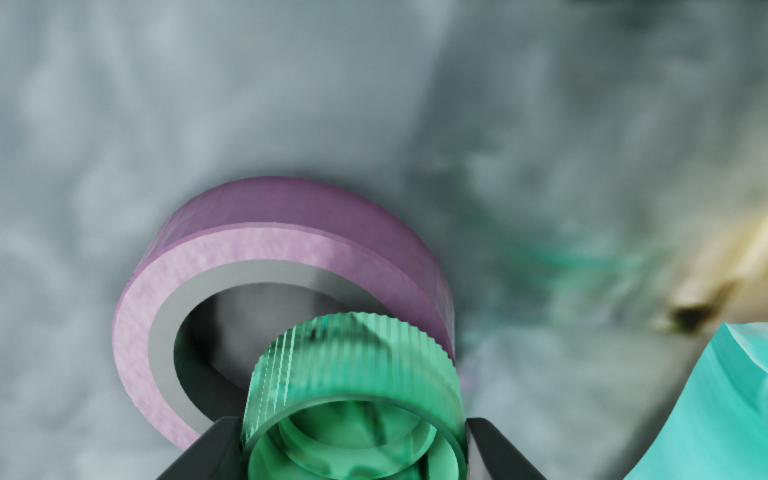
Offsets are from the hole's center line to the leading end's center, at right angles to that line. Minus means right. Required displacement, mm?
11.7 mm
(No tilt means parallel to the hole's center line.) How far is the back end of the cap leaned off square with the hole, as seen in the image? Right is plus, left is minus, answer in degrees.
5°
